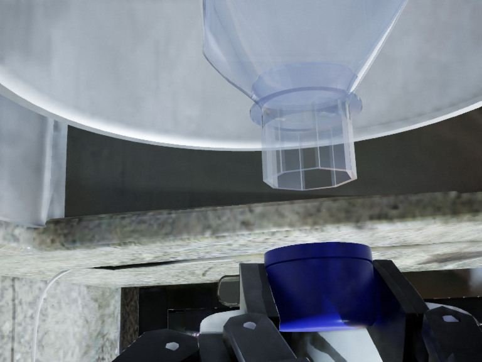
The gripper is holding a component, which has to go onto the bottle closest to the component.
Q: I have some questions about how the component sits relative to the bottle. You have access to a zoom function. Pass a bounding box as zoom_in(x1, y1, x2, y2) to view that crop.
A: zoom_in(202, 82, 482, 362)
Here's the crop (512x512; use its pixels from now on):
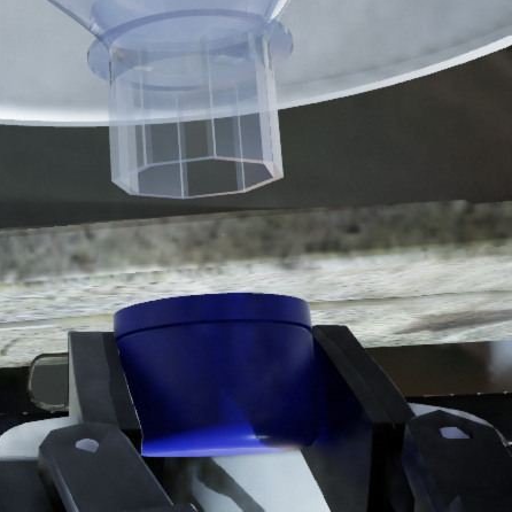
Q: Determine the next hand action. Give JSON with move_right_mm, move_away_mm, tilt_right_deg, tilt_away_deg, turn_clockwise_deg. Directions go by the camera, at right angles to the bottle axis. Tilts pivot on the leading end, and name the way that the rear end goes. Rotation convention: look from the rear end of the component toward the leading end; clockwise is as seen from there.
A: {"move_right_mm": -0.5, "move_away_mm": -15.3, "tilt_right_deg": 0, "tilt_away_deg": 3, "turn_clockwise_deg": 0}
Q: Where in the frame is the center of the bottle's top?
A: (197, 179)
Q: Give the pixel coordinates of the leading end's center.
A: (210, 312)
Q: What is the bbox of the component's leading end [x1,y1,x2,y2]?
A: [113, 292, 309, 329]
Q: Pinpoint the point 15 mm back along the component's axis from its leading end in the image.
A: (217, 406)
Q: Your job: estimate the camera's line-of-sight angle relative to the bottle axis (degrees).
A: 76
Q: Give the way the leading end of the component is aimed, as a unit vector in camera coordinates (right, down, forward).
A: [-0.03, -0.95, 0.31]
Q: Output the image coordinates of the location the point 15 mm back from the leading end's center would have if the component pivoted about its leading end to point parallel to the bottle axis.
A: (216, 407)
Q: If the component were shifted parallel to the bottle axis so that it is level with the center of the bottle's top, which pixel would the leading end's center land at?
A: (202, 202)
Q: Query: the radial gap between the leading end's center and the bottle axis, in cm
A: 1.53
